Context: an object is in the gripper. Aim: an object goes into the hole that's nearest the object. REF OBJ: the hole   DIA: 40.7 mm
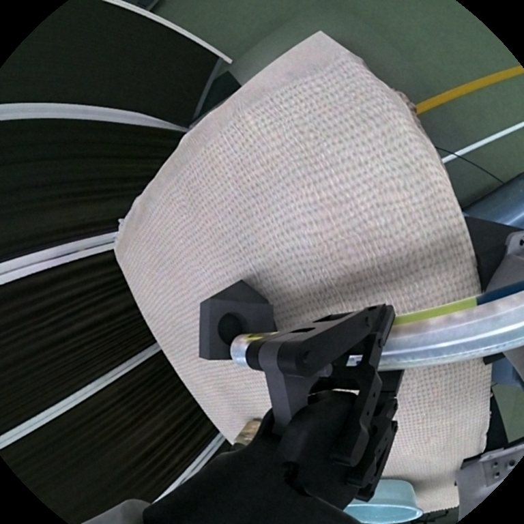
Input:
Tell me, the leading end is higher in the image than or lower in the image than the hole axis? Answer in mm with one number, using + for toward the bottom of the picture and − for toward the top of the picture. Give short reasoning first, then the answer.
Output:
Leading end at (243, 350), hole at (233, 328)
Gap along the axis ≈ 4.7 mm
Pushed straight in, it lands at (241, 350)
Its miss has a component of 21.2 px toward the bottom of the picture
Scale that way ≈ 0.84 px/mm
Offset = 21.2 / 0.84 = 25.2 mm
Answer: +25.2
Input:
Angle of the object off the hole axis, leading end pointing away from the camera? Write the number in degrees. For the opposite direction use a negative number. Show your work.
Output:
Leading end at (243, 350)
50 mm back along its center line: (274, 351)
If it were straight, that would be at (267, 352)
The difference has a component of 7.7 px further from the camera
At about 0.85 px/mm, that's 7.7 / 0.85 = 9.1 mm
Its back end leans asin(9.1 / 50) = 10° that way, so its leading end points nearer to the camera
Answer: -10
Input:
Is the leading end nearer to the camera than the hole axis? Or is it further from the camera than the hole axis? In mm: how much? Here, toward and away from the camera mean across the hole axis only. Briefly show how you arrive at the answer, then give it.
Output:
Leading end at (243, 350), hole at (233, 328)
Gap along the axis ≈ 4.7 mm
Pushed straight in, it lands at (241, 350)
Its miss has a component of 7.3 px further from the camera
Scale that way ≈ 0.77 px/mm
Offset = 7.3 / 0.77 = 9.5 mm
Answer: 9.5 mm further
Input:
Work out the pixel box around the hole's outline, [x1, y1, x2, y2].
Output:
[217, 311, 249, 346]
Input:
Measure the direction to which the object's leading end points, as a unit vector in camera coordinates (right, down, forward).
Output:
[-0.67, 0.27, 0.69]
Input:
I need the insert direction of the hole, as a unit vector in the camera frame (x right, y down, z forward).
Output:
[-0.53, 0.30, 0.79]
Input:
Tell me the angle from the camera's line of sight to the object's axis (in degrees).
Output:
38
